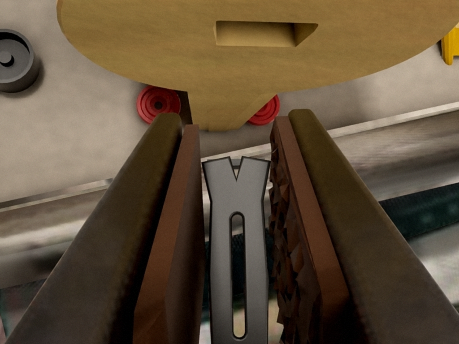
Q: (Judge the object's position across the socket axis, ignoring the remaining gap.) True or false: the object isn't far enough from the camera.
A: False
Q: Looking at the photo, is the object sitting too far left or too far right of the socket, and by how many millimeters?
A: Too far left, 6 mm
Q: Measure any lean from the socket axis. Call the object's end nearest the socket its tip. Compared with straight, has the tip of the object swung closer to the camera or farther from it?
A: farther
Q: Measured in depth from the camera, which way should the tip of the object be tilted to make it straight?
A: Toward the camera
